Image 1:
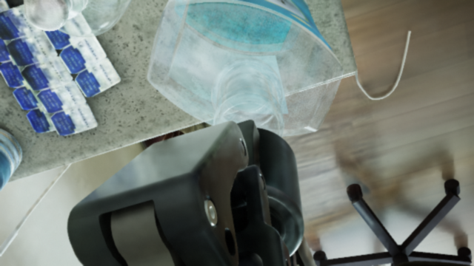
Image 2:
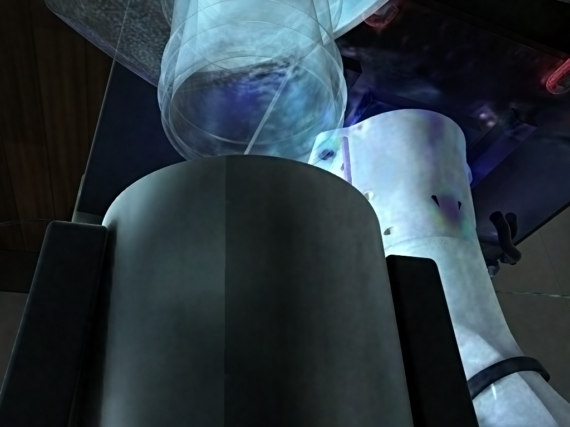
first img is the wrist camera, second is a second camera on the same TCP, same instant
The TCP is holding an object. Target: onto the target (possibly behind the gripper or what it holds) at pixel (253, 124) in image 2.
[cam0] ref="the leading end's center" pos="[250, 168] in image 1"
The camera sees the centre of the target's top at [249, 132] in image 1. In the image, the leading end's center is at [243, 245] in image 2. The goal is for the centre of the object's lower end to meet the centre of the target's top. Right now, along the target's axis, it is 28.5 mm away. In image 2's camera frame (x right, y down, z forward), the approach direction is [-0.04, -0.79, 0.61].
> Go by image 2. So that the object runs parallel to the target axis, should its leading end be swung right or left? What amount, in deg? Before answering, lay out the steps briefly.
Leading end at [243, 245]
20 mm back along its center line: [244, 366]
If it were straight, that would be at [242, 367]
The difference has a component of 2.4 px right
At about 7.37 px/mm, that's 2.4 / 7.37 = 0.3 mm
Its back end leans asin(0.3 / 20) = 1° that way, so its leading end points left
So: 1° right

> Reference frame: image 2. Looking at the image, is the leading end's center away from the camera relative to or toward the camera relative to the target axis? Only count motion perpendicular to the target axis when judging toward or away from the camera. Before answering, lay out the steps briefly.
Image 2: leading end at [243, 245], target at [253, 124]
Image 1: leading end at [250, 168], target at [249, 132]
Let g be the gap along the axis, d the offset away from image 2's camera, and s the offset to the right in image 2
s ≈ -1.7 mm
In image 2 it looks 18.8 mm out along the axis: 0.69 g + 0.72 d + 0.01 s = 18.8
In image 1 it looks 16.2 mm out along the axis: 0.5 g - 0.39 d - 0.77 s = 16.2
Solving: g = 28.7 mm, d = -1.4 mm
So: Toward

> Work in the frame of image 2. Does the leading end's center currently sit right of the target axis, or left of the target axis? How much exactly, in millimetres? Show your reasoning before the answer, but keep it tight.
Leading end at [243, 245], target at [253, 124]
Gap along the axis ≈ 28.5 mm
Pushed straight on, it lands at [244, 120]
Its miss has a component of 9.0 px left
Scale that way ≈ 5.3 px/mm
Offset = 9.0 / 5.3 = 1.7 mm
So: 1.7 mm left
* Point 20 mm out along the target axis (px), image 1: [250, 153]
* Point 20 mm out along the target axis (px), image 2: [253, 207]
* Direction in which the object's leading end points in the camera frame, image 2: [-0.05, -0.79, 0.62]
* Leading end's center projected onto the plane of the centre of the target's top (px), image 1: [248, 135]
